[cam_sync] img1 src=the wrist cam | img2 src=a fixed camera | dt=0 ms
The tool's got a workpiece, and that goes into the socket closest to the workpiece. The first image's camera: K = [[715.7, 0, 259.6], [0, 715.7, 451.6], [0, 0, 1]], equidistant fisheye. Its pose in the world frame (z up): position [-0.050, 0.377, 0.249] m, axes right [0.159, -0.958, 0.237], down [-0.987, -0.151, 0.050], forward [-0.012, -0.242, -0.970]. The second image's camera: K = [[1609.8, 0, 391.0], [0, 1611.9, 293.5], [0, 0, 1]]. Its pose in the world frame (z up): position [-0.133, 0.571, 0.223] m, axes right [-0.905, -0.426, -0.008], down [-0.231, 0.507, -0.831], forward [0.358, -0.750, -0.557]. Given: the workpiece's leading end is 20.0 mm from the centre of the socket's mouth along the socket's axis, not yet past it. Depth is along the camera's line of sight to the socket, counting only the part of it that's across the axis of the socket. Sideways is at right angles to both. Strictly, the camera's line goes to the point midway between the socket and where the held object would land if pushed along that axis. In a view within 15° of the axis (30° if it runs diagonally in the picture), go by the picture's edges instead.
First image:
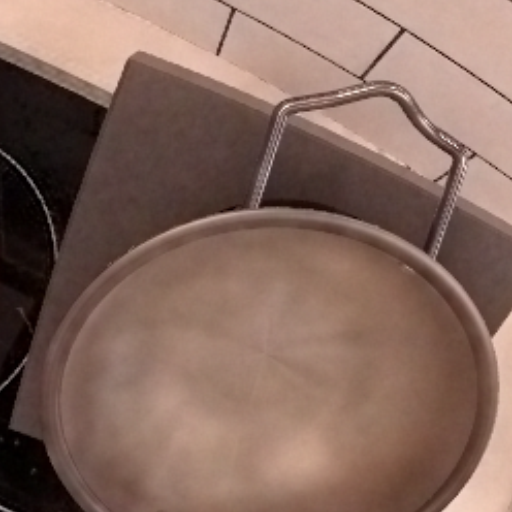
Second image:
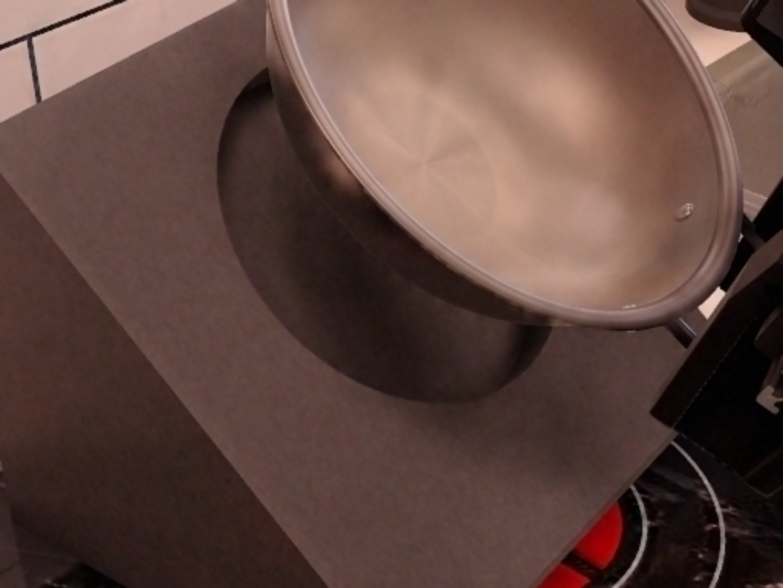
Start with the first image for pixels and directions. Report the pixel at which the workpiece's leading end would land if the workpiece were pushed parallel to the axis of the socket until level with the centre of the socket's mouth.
(268, 312)
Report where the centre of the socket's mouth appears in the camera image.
(283, 332)
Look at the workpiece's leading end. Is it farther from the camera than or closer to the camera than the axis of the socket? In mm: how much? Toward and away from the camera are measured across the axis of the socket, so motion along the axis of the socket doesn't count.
5.8 mm closer
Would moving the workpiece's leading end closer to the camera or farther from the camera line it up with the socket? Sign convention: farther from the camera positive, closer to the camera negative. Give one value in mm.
5.8
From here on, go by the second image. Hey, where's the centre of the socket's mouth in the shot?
(398, 217)
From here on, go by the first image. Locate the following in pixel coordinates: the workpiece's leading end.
(265, 351)
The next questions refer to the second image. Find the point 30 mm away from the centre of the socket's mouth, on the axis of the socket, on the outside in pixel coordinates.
(483, 140)
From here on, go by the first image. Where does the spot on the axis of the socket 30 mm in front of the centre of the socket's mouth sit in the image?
(281, 395)
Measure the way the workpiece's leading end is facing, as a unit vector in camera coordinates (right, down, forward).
[-0.04, -0.65, 0.76]
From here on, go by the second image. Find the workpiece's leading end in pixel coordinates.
(421, 165)
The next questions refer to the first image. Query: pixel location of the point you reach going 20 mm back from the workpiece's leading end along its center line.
(269, 400)
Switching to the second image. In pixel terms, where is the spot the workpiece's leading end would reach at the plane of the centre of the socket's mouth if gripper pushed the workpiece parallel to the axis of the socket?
(366, 216)
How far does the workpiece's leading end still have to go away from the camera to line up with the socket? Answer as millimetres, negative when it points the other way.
5.9
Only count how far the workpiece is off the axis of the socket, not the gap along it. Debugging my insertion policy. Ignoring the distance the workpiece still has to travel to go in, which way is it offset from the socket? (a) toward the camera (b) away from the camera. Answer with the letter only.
a
